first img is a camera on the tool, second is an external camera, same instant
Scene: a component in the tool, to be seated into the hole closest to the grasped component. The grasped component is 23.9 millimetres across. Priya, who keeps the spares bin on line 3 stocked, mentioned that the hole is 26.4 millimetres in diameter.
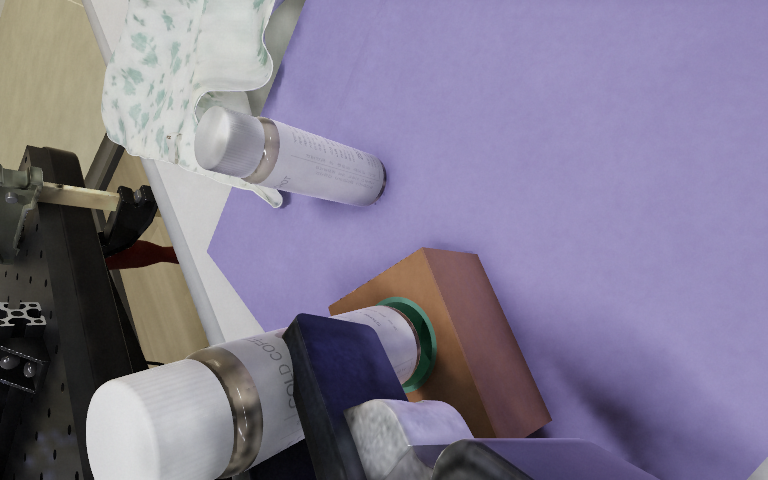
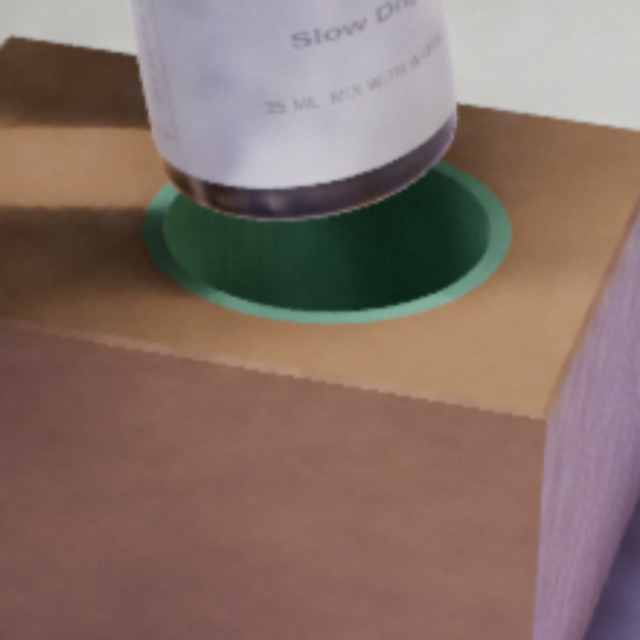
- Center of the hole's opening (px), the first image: (396, 344)
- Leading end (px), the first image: (387, 344)
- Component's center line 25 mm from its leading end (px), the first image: (334, 365)
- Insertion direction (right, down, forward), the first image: [0.63, 0.09, 0.77]
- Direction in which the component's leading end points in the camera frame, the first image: [0.54, -0.02, 0.84]
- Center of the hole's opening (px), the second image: (327, 226)
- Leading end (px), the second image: (310, 152)
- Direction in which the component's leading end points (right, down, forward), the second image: [0.14, 0.80, 0.59]
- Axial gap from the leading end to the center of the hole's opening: 8 mm
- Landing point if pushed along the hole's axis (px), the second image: (309, 245)
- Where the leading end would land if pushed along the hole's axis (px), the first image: (404, 341)
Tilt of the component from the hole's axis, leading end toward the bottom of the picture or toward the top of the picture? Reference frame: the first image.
Up
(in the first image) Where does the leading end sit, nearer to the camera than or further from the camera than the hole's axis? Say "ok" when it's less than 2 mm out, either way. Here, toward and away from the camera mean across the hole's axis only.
Nearer
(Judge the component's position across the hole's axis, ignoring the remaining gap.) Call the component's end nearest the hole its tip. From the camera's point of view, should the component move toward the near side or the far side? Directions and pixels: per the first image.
Toward the far side.
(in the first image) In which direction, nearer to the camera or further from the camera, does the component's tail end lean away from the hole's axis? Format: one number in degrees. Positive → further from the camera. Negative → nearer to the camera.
-5
